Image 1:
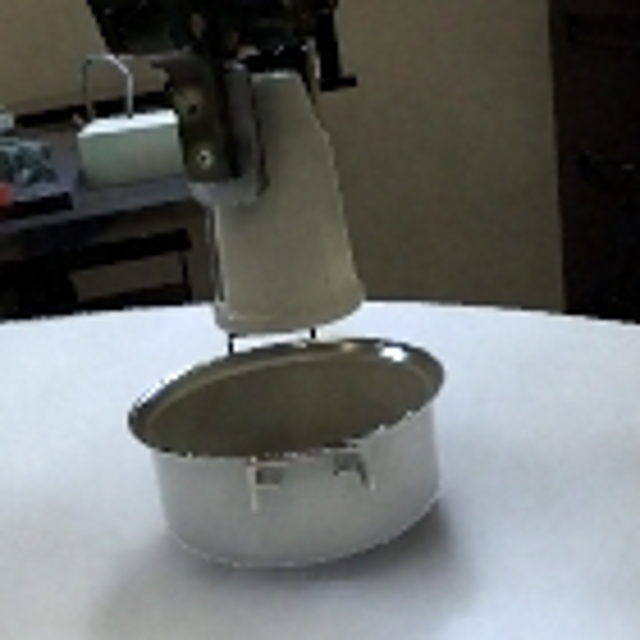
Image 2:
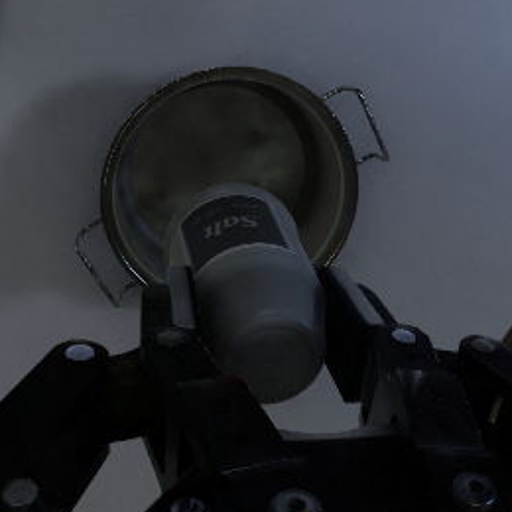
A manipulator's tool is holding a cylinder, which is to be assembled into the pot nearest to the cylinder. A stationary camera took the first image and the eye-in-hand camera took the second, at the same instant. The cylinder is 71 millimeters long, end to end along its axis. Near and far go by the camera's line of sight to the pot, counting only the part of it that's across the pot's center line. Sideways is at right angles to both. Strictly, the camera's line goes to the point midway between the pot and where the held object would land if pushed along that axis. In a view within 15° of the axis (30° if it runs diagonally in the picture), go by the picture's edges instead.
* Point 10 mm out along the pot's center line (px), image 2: [237, 208]
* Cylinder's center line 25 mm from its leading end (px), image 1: [276, 232]
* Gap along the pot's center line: 27 mm
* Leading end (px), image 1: [289, 311]
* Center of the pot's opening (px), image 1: [285, 390]
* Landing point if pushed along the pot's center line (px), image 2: [220, 219]
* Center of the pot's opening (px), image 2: [233, 199]
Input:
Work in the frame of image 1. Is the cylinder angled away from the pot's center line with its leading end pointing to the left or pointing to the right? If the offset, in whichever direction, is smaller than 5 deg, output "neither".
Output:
neither
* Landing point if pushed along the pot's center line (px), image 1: [303, 396]
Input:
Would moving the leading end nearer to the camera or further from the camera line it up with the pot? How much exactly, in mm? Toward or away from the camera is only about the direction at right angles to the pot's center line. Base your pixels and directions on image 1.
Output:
8 mm further
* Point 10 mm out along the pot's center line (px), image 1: [280, 360]
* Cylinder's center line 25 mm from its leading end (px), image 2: [242, 278]
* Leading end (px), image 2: [230, 247]
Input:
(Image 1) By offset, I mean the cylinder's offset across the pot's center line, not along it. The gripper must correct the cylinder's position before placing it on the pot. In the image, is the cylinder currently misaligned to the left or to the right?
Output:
To the right
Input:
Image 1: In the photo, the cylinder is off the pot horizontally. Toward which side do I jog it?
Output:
The left side
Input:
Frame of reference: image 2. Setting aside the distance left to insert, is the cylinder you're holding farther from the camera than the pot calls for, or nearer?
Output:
Farther
